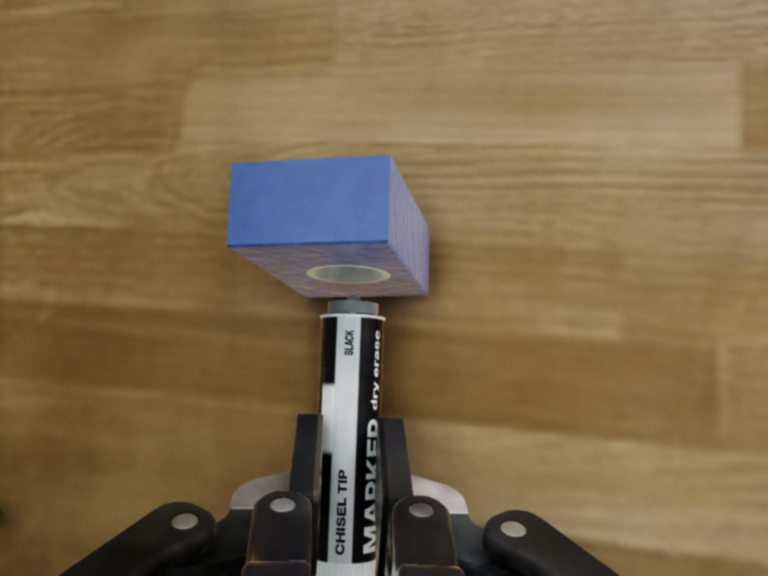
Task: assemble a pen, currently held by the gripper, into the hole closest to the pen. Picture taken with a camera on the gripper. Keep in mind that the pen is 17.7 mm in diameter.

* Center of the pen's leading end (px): (353, 294)
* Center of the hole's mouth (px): (348, 274)
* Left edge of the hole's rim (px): (312, 273)
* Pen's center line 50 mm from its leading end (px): (346, 481)
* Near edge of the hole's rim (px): (348, 266)
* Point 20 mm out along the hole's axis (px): (345, 349)
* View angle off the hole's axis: 77°
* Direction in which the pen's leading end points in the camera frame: [0.03, -0.99, 0.14]
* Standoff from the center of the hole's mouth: 4.0 mm
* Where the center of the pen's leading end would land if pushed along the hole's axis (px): (354, 280)
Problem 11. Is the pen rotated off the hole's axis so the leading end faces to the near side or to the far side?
Near side
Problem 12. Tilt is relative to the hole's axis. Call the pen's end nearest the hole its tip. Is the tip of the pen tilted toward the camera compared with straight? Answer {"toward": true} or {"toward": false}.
{"toward": true}
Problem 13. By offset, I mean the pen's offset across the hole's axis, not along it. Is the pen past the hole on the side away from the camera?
Yes
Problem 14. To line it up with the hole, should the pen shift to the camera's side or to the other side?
the camera's side
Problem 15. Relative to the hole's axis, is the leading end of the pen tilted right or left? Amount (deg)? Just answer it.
0°
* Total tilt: 4°
